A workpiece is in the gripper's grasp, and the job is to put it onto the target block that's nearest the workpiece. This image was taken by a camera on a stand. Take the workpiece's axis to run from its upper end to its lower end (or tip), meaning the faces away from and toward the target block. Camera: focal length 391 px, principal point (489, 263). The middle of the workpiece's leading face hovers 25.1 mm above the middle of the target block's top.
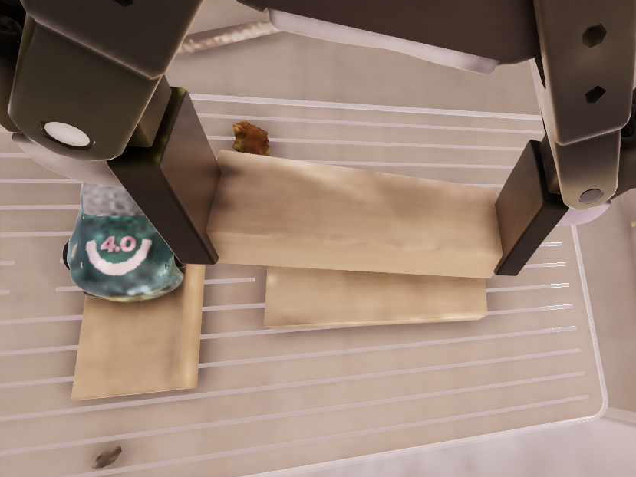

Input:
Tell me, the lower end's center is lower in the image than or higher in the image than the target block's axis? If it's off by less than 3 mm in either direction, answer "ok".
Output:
Higher
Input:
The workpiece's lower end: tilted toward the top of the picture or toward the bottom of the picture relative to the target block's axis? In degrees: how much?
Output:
Down, 15.8°
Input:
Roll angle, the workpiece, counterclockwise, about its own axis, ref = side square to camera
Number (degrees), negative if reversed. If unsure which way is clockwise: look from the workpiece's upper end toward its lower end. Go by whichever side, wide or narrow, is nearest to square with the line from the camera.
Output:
4.6
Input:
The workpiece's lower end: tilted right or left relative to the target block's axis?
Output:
Left
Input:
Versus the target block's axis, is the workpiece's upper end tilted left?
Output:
No
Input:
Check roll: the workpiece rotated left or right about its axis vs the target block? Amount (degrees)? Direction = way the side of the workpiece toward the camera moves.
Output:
Left, 1.8°
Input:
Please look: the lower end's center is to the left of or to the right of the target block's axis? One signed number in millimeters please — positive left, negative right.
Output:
4.9
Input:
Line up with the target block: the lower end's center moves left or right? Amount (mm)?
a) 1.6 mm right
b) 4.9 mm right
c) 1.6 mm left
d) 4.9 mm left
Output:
b
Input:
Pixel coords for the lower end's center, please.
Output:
(368, 235)
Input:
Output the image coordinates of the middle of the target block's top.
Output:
(383, 286)
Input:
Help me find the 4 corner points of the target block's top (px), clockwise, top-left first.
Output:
(268, 251), (483, 252), (487, 318), (263, 327)
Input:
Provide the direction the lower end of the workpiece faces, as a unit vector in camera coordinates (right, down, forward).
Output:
[-0.33, 0.50, 0.80]
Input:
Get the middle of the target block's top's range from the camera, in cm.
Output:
14.5 cm
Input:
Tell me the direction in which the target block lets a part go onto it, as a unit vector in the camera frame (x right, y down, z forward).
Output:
[-0.25, 0.26, 0.93]
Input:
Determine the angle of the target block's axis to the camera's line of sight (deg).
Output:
11.7°
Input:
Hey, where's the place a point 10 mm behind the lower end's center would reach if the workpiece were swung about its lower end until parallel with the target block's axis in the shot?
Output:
(366, 223)
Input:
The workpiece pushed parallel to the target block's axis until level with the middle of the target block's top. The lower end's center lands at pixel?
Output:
(371, 258)
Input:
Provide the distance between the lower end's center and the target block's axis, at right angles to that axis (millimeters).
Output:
11.2 mm
